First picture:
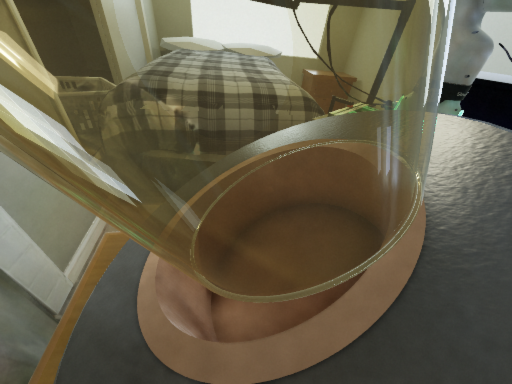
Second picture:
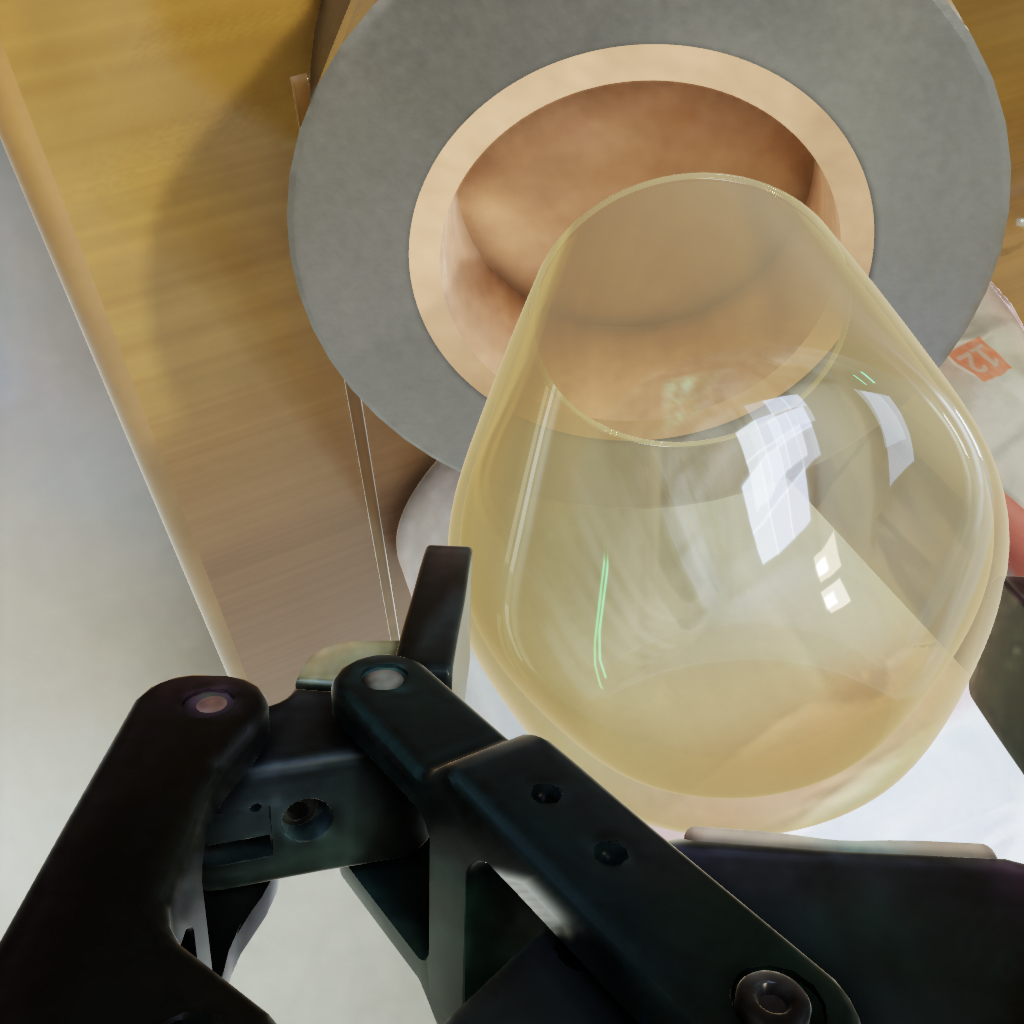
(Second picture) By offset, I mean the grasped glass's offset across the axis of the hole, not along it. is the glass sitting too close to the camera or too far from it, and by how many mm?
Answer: too far from the camera, 10.2 mm
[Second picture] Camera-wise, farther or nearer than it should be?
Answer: Farther
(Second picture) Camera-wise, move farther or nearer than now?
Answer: Nearer
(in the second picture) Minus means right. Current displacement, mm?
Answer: -10.0 mm
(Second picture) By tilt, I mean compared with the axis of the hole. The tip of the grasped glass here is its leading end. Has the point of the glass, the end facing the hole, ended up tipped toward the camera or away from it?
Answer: Away from it
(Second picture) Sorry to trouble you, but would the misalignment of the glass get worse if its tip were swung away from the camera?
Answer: Yes
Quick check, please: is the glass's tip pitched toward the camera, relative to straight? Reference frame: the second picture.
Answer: No
